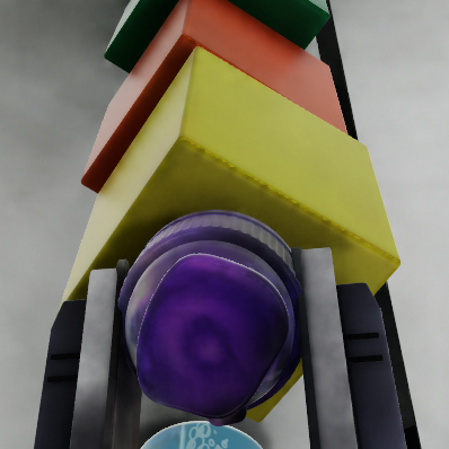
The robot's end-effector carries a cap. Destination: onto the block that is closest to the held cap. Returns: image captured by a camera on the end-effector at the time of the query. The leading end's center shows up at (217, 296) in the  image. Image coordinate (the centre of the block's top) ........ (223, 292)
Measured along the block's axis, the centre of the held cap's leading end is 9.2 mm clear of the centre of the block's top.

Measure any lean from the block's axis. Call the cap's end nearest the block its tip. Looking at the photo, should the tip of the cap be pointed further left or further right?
It should be pointed further left.

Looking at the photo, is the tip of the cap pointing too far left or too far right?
It's pointing too far right.

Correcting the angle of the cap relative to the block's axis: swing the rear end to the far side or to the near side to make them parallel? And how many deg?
Far side, 23 degrees

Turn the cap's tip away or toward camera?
toward

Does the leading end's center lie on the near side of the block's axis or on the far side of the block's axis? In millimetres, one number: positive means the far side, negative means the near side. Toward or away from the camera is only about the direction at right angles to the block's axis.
-6.2

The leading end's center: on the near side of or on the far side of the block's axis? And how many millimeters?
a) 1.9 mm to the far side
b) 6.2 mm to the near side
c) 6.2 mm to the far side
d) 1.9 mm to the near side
b
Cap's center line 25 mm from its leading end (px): (206, 338)
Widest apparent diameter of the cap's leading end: 177 px
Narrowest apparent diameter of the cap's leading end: 171 px
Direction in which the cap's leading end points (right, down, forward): [0.10, 0.00, 1.00]
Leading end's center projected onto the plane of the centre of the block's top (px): (219, 266)
